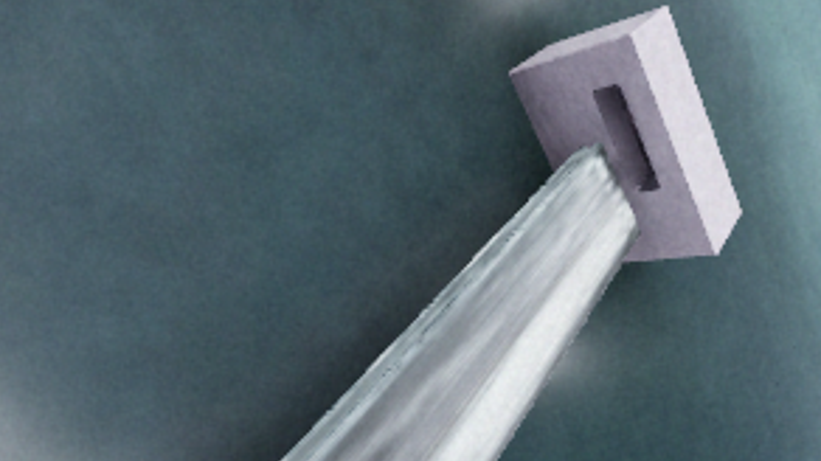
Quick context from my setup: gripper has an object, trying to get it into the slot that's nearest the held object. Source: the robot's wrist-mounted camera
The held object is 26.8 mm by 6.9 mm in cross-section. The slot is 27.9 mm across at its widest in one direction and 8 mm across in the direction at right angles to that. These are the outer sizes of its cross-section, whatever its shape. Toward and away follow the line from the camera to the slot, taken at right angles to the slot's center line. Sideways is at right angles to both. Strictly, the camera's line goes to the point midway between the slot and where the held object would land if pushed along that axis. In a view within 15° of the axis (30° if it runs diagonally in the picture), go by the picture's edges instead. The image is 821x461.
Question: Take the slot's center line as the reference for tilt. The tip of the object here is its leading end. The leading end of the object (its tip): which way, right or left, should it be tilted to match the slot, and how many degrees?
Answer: Right, 2°
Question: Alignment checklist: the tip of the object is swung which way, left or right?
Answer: left
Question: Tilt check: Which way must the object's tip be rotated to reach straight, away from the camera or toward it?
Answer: The tip must be rotated 4° toward the camera.
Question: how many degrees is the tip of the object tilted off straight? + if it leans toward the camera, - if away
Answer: -4°
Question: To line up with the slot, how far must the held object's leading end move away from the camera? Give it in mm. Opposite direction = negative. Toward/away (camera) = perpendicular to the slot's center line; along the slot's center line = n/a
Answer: -13
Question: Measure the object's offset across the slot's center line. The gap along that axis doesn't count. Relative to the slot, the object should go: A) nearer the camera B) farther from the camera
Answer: A
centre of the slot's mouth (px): (626, 140)
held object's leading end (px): (610, 191)
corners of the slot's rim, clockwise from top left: (590, 91), (619, 83), (661, 189), (633, 193)
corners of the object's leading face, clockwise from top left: (578, 146), (601, 140), (642, 235), (618, 238)
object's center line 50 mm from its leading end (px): (514, 316)
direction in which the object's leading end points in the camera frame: [0.39, -0.48, 0.78]
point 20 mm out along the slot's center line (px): (588, 180)
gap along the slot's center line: 3 mm
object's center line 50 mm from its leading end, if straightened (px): (498, 317)
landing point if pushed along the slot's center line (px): (615, 186)
